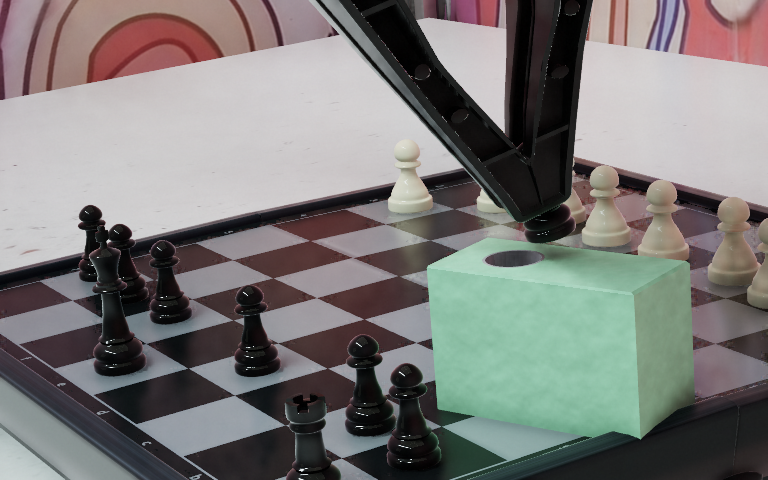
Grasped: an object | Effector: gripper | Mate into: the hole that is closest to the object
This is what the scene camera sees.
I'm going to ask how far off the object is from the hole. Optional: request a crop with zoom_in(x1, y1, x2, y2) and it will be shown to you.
zoom_in(450, 120, 660, 330)
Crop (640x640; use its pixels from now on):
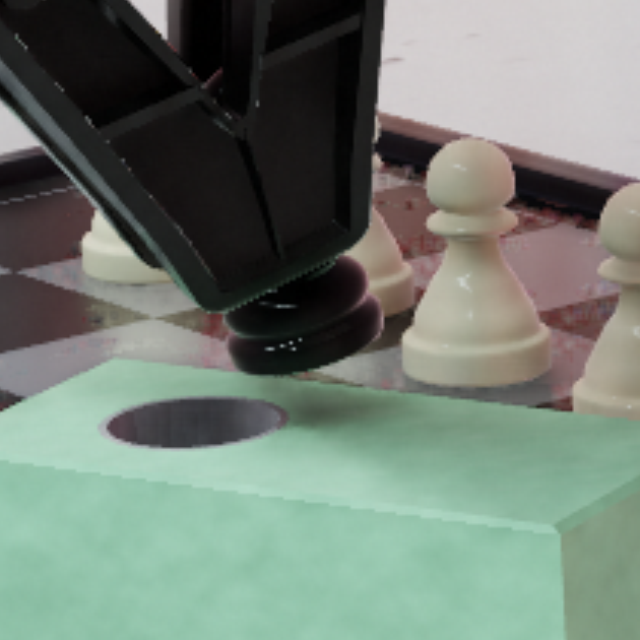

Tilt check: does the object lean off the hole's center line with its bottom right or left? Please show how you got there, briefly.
Bottom at (308, 345)
10 mm back along its center line: (275, 226)
If it were straight, that would be at (301, 219)
The difference has a component of 26.6 px left
At about 13.2 px/mm, that's 26.6 / 13.2 = 2.0 mm
Its back end leans asin(2.0 / 10) = 12° that way, so its bottom points right
Answer: right

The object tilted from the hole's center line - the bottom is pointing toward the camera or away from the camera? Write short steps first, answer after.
If it were straight, the object would be seen about 74° from end-on
It's seen about 70° from end-on
Its back end leans 74 - 70 = 4° toward the camera, so its bottom points away from the camera
Answer: away
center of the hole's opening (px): (193, 422)
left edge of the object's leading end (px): (231, 365)
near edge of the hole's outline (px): (193, 447)
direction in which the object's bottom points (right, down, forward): [0.28, 0.90, 0.32]
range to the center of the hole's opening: 44.2 cm
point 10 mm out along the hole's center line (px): (185, 297)
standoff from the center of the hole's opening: 5.6 mm
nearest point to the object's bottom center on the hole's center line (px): (188, 353)
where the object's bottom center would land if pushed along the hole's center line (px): (312, 415)
